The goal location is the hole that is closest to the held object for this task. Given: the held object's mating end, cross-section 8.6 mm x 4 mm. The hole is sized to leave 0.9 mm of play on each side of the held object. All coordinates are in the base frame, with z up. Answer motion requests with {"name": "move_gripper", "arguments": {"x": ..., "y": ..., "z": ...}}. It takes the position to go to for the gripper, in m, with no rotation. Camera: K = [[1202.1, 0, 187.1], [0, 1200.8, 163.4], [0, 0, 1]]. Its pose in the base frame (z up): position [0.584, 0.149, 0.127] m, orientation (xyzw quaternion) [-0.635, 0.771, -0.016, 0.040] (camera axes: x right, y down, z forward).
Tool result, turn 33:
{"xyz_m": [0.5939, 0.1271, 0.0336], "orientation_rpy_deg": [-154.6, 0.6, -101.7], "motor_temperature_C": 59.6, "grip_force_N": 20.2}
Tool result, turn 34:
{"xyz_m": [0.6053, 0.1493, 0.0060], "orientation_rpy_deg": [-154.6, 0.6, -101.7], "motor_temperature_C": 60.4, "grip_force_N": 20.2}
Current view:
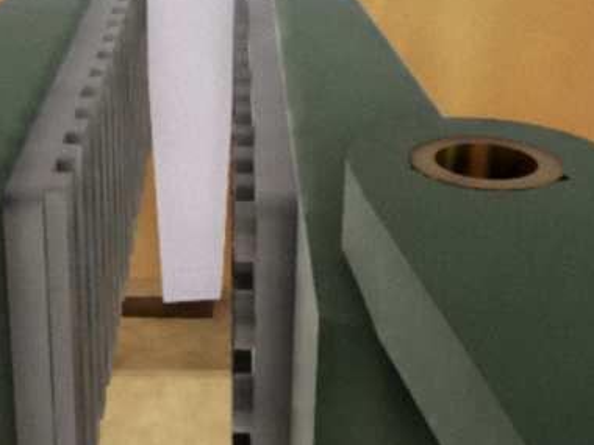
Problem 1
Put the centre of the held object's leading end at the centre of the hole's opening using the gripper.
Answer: {"name": "move_gripper", "arguments": {"x": 0.6046, "y": 0.1524, "z": 0.0080}}
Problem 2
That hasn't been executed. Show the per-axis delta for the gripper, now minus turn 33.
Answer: [0.0114, 0.0222, -0.0276]
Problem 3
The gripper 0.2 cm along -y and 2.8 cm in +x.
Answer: {"name": "move_gripper", "arguments": {"x": 0.6333, "y": 0.1473, "z": 0.0060}}
